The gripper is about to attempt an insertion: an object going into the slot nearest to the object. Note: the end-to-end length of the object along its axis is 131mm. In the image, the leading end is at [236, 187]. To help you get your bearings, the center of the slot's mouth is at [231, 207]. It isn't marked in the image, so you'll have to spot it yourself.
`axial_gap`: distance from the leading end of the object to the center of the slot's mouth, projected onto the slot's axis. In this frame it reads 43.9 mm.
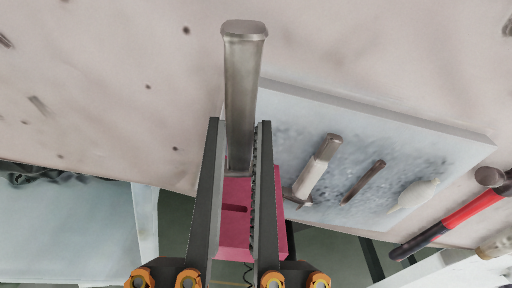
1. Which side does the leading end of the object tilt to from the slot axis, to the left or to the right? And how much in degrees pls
8° right
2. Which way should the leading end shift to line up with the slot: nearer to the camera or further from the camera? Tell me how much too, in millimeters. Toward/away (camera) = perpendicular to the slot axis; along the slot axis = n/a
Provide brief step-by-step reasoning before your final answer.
Leading end at [236, 187], slot at [231, 207]
Gap along the axis ≈ 43.9 mm
Pushed straight in, it lands at [225, 215]
Its miss has a component of 10.0 px nearer to the camera
Scale that way ≈ 0.97 px/mm
Offset = 10.0 / 0.97 = 10.3 mm
Answer: 10.3 mm further
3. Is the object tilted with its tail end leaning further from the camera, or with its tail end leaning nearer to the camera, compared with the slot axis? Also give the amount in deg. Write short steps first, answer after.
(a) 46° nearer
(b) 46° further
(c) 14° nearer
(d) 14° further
Leading end at [236, 187]
50 mm back along its center line: [237, 151]
If it were straight, that would be at [253, 142]
The difference has a component of 12.6 px nearer to the camera
At about 1.08 px/mm, that's 12.6 / 1.08 = 11.7 mm
Its tail end leans asin(11.7 / 50) = 14° that way, so its leading end points further from the camera
Answer: c
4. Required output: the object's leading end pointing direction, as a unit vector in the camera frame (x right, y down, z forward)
[-0.07, 0.58, 0.81]
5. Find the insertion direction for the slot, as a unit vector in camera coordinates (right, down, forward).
[-0.28, 0.70, 0.66]
